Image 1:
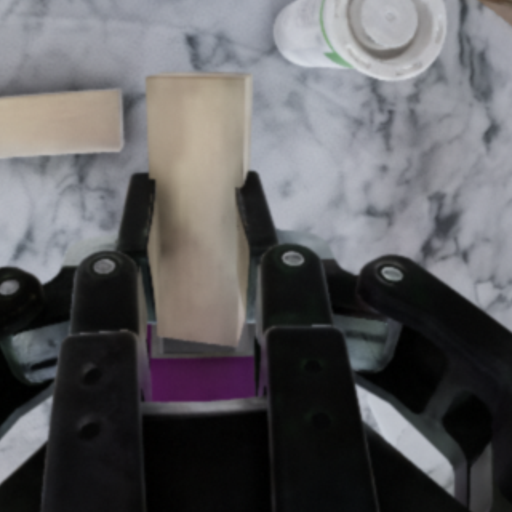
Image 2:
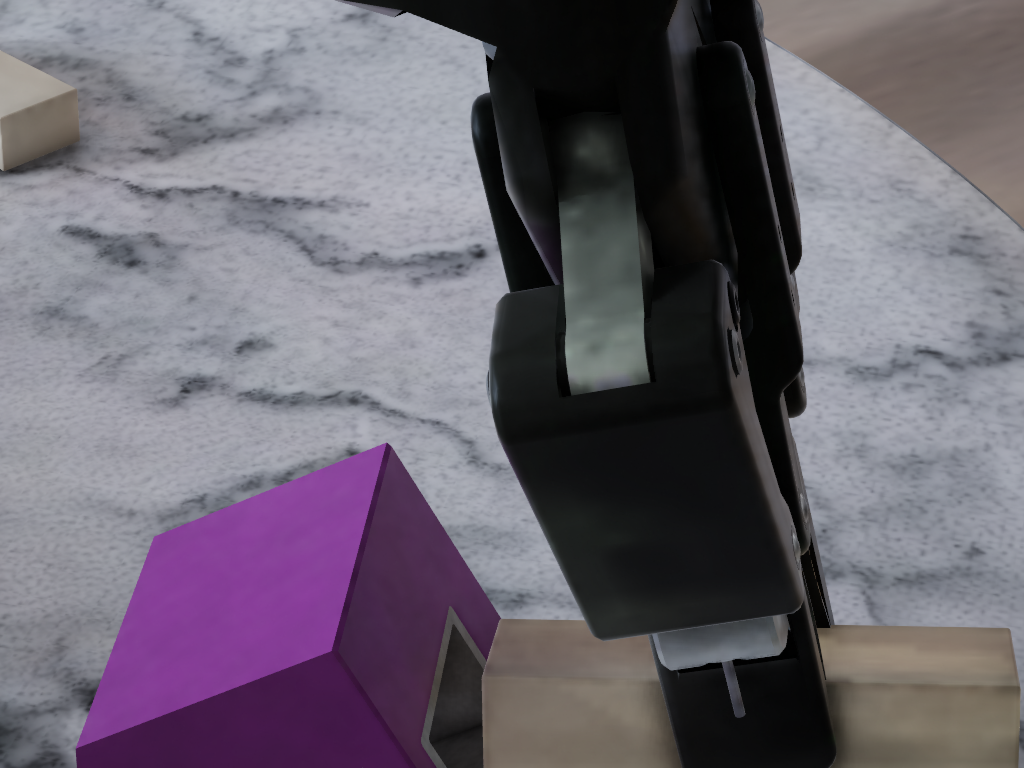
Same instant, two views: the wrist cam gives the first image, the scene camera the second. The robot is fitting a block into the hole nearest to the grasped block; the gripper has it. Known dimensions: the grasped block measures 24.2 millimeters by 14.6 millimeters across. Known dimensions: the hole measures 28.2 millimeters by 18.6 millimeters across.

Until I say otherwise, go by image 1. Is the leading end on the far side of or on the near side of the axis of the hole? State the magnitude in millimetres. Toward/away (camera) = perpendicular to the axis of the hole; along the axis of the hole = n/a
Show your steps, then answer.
Image 1: leading end at (202, 328), hole at (203, 326)
Image 2: leading end at (491, 693), hole at (471, 726)
Let g be the gap along the axis, d the offset away from image 1's camera, and s the offset to the right in image 1
s ≈ -0.4 mm
In image 1 it looks -0.6 mm out along the axis: 0.5 g + 0.87 d = -0.6
In image 2 it looks 4.3 mm out along the axis: 0.93 g + 0.17 d - 0.34 s = 4.3
Solving: g = 5.1 mm, d = -3.6 mm
=> near side, 3.6 mm

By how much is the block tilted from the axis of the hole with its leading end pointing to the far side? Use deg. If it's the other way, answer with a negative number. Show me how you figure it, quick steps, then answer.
Leading end at (202, 328)
50 mm back along its center line: (201, 169)
If it were straight, that would be at (208, 217)
The difference has a component of 61.9 px to the far side
At about 2.88 px/mm, that's 61.9 / 2.88 = 21.5 mm
Its rear end leans asin(21.5 / 50) = 25° that way, so its leading end points to the near side
=> -25

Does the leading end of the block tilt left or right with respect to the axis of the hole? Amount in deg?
right, 3 degrees

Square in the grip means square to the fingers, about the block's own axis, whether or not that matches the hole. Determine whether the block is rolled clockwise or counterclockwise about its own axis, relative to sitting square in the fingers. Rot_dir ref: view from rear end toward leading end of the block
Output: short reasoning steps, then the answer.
Across its leading end, its midline runs from (164, 323) to (241, 333)
Square in the fingers, that would run from (162, 329) to (241, 327)
So it's rolled about 15° clockwise
=> clockwise

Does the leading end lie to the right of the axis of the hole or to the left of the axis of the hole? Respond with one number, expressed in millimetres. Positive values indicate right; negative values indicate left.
-0.4

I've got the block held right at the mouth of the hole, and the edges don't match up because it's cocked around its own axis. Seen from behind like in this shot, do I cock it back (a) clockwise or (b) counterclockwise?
b

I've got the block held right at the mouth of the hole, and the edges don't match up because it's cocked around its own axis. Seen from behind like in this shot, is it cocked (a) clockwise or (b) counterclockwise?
a

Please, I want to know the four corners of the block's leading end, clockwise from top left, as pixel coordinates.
(170, 311), (244, 320), (237, 347), (157, 337)

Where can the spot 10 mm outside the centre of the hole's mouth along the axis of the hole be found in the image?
(204, 310)

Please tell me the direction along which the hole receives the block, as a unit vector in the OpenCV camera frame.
[-0.04, 0.64, 0.77]

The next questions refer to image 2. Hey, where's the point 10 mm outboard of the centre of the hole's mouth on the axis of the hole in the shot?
(531, 704)

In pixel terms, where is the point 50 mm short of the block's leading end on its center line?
(837, 700)

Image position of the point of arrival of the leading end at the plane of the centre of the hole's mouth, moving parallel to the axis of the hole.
(460, 704)

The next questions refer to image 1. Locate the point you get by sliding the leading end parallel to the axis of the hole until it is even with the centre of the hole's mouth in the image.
(201, 336)
